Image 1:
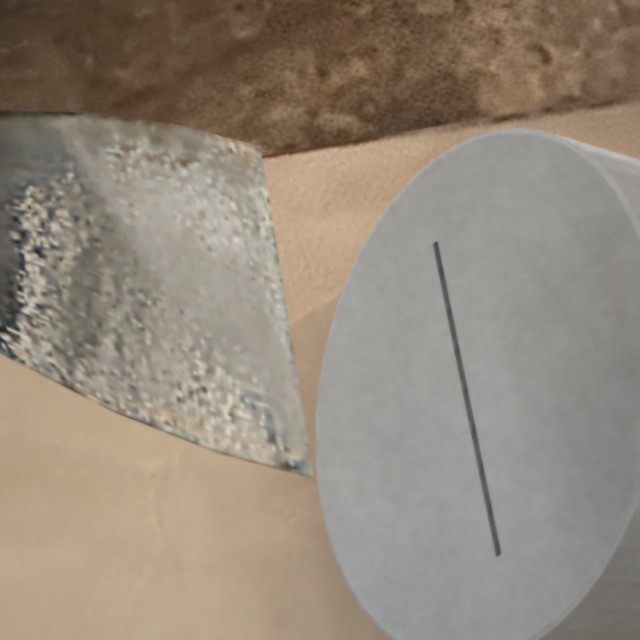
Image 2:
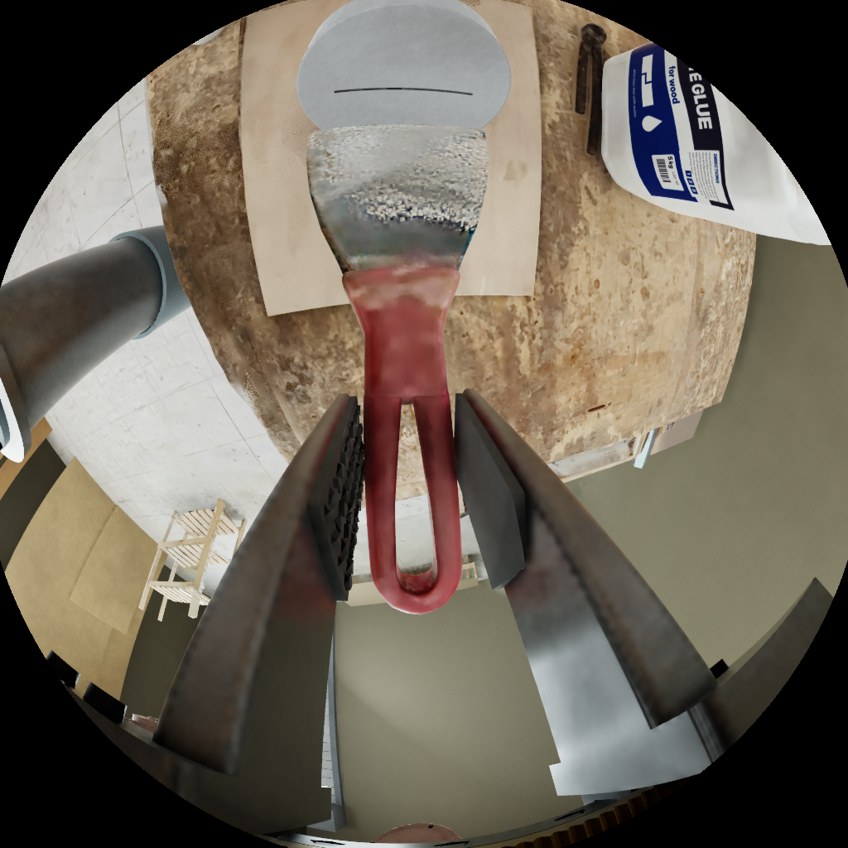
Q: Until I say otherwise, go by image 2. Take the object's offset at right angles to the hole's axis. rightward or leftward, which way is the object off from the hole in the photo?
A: leftward
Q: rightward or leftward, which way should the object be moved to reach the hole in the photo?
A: rightward
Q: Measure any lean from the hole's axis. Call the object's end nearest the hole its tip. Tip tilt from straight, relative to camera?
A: 4° away from the camera.
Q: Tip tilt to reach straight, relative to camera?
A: 4° toward the camera.
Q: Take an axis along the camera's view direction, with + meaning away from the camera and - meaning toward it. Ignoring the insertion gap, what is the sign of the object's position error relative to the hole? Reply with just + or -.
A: -
